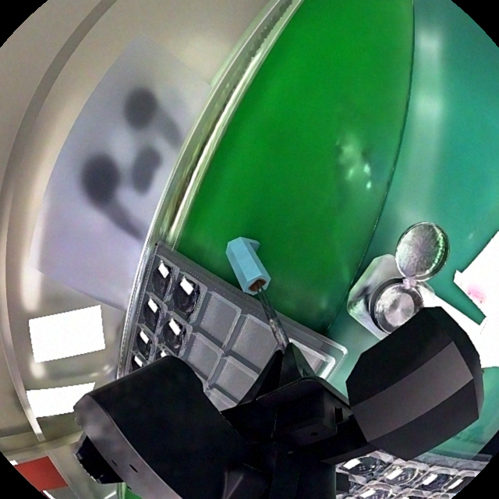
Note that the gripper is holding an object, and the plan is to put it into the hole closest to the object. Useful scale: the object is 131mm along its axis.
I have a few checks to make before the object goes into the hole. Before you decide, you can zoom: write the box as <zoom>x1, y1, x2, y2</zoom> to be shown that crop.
<zoom>190, 230, 290, 330</zoom>
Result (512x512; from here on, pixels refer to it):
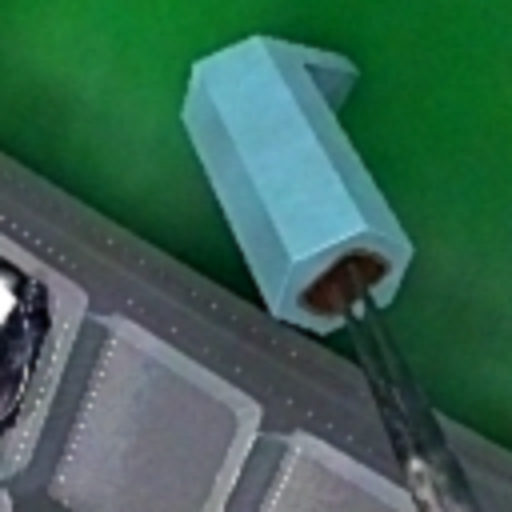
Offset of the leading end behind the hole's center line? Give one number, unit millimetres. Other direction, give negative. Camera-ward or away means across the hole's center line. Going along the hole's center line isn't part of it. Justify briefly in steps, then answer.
Leading end at (343, 275), hole at (344, 284)
Gap along the axis ≈ 1.1 mm
Pushed straight in, it lands at (341, 270)
Its miss has a component of 13.6 px toward the viewer
Scale that way ≈ 3.34 px/mm
Offset = 13.6 / 3.34 = 4.1 mm
Answer: -4.1
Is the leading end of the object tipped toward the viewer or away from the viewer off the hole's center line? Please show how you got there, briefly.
Leading end at (343, 275)
30 mm back along its center line: (409, 420)
If it were straight, that would be at (415, 409)
The difference has a component of 6.9 px away from the viewer
At about 2.93 px/mm, that's 6.9 / 2.93 = 2.4 mm
Its tail end leans asin(2.4 / 30) = 5° that way, so its leading end points toward the viewer
Answer: toward
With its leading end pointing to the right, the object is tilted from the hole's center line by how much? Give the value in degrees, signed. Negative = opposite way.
3
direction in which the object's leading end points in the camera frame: [-0.33, -0.69, 0.65]
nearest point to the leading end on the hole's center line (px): (346, 288)
